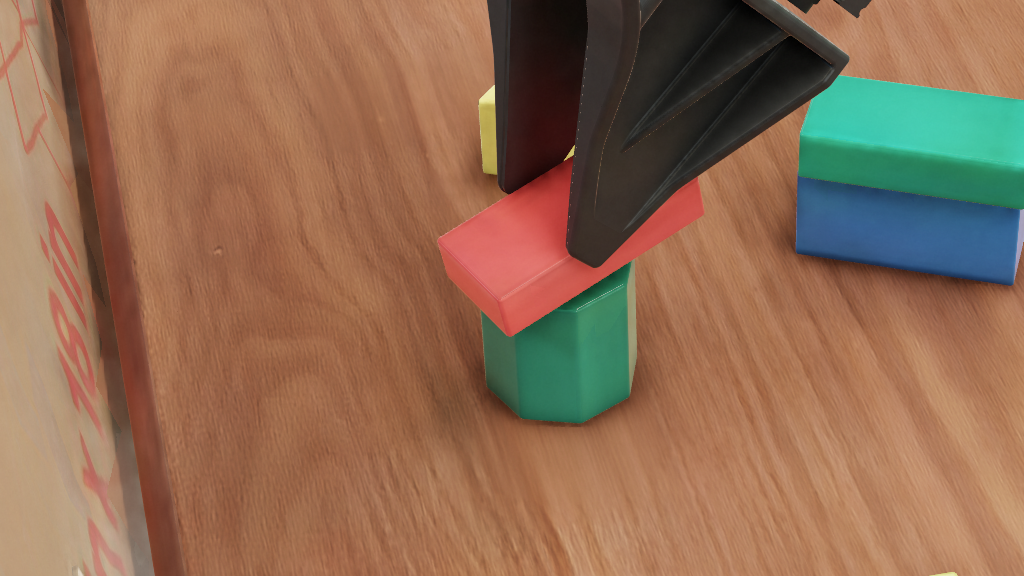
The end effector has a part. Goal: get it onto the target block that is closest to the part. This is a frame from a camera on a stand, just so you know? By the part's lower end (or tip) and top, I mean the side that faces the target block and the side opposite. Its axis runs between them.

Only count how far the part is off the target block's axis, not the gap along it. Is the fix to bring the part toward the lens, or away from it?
Away from the lens, 4 mm.
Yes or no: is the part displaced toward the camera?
Yes
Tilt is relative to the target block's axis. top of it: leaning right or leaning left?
left
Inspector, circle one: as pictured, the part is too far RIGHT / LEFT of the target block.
Right
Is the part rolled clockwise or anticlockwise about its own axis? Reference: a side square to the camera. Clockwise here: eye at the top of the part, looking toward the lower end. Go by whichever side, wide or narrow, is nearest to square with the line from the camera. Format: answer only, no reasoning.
anticlockwise
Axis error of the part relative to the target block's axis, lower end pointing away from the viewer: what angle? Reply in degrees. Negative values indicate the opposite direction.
5.2
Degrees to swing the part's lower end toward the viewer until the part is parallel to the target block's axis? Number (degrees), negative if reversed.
5.2
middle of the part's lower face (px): x=576, y=246
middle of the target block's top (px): x=556, y=258
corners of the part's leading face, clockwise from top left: x=446, y=277, x=639, y=156, x=707, y=215, x=509, y=340
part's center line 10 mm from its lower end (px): x=570, y=218
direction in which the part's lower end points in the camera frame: [0.17, 0.67, 0.72]
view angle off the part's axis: 44.4°
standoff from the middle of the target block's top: 0.007 m
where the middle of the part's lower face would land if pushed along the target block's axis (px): x=577, y=266
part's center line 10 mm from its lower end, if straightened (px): x=575, y=215
